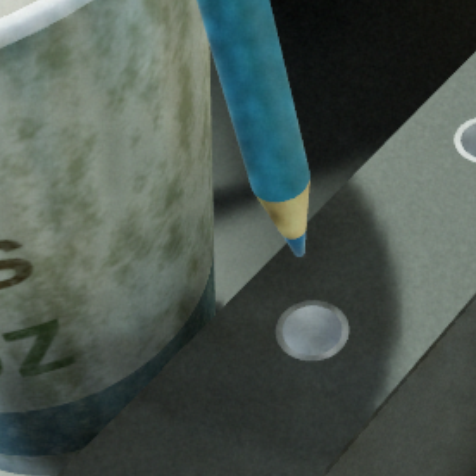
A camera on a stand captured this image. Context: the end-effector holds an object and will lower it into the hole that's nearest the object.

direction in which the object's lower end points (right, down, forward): [0.21, 0.64, 0.74]
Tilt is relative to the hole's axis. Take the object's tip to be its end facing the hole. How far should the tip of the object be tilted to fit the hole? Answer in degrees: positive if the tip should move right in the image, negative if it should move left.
-5°
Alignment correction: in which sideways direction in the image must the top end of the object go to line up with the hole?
Right
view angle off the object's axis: 38°
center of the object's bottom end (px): [299, 254]
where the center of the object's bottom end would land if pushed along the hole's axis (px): [308, 327]
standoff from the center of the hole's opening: 16.0 mm
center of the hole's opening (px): [312, 330]
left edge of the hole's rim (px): [282, 333]
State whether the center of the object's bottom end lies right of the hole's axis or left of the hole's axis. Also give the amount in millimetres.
left, 0.5 mm
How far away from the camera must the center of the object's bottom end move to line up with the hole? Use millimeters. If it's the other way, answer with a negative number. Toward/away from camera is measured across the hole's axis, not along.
-0.5
